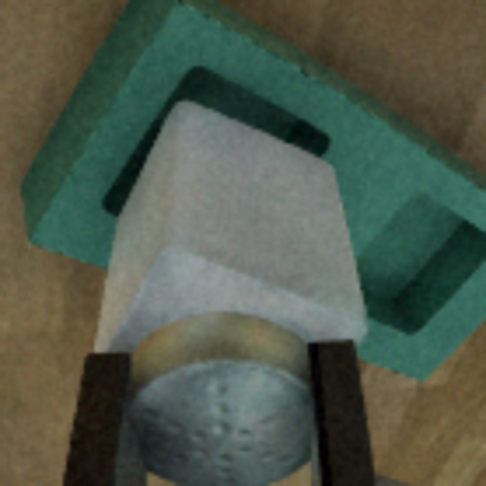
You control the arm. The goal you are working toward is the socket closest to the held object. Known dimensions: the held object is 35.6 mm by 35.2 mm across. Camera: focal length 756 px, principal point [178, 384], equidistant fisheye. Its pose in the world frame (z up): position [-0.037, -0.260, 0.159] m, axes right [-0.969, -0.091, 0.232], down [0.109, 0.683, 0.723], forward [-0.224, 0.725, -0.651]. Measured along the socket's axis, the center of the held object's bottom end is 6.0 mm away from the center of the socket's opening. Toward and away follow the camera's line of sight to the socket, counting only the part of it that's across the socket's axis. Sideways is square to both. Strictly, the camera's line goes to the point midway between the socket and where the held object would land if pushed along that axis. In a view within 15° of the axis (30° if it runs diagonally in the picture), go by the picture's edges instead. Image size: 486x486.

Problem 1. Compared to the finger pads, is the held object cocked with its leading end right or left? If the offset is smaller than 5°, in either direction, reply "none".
none

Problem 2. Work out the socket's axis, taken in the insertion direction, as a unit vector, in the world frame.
[0.00, 0.00, -1.00]

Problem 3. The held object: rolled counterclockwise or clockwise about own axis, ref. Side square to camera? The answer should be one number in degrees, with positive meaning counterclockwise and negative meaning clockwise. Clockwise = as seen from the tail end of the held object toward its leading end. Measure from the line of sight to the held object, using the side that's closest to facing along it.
-26.2

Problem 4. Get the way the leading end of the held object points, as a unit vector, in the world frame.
[-0.27, 0.00, -0.96]

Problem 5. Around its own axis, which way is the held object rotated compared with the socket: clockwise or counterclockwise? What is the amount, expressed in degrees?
counterclockwise, 9.2°

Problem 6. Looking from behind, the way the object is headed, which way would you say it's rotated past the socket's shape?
Counterclockwise.

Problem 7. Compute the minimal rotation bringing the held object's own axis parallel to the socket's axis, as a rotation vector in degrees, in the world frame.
[0, -16, 0]

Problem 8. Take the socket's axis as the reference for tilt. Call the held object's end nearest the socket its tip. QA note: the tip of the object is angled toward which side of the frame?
Right

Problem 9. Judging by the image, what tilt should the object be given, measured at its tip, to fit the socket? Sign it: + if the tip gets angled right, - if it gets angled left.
-13.7°

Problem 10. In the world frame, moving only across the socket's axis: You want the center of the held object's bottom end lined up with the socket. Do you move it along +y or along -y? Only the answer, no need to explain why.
-y

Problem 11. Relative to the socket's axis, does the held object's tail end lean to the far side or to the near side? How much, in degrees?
near side, 7.9°

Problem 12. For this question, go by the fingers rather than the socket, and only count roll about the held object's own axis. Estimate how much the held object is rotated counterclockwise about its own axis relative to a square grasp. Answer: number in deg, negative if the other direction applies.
-30.6

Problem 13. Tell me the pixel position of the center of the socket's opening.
[218, 171]

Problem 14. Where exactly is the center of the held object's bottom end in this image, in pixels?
[222, 193]

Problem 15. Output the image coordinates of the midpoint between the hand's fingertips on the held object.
[223, 392]

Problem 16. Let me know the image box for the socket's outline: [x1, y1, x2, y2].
[96, 60, 335, 263]

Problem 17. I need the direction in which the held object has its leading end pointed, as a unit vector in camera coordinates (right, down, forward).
[0.04, -0.73, 0.68]

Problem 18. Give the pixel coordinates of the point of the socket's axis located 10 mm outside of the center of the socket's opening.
[231, 196]

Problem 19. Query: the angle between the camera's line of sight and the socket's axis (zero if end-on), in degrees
35.6°

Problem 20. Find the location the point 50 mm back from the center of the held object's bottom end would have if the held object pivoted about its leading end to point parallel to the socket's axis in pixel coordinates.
[305, 360]

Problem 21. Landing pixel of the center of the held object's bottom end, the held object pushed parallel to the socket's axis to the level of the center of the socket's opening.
[214, 179]
